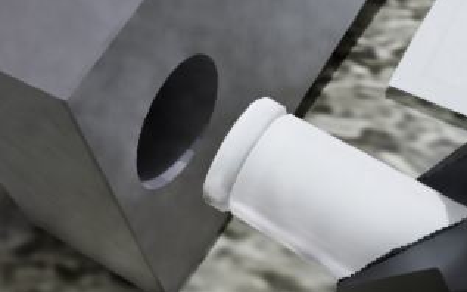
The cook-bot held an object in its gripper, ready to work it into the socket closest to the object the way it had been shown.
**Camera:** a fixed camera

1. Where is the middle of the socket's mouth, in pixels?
(179, 122)
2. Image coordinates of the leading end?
(233, 148)
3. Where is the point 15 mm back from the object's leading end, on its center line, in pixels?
(325, 200)
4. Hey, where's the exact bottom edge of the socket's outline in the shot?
(149, 188)
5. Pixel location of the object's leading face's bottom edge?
(203, 200)
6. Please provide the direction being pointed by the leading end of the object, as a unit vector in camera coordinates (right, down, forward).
[-0.77, -0.47, 0.44]
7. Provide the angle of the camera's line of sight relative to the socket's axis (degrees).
66
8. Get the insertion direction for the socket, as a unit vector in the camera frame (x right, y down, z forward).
[-0.74, -0.35, 0.57]
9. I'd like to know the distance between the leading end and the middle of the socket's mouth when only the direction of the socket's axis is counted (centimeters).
0.98
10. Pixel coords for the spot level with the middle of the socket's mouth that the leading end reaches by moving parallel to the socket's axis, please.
(179, 124)
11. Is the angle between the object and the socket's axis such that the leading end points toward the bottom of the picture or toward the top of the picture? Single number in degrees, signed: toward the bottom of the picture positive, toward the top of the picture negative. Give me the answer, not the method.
-6
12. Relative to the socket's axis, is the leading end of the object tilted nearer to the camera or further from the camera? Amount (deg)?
8° nearer
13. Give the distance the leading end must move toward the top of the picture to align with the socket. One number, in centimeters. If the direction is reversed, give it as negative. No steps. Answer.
0.03
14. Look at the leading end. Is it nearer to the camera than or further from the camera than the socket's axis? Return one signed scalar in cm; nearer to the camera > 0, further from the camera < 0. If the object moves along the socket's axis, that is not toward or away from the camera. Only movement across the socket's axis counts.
-0.03
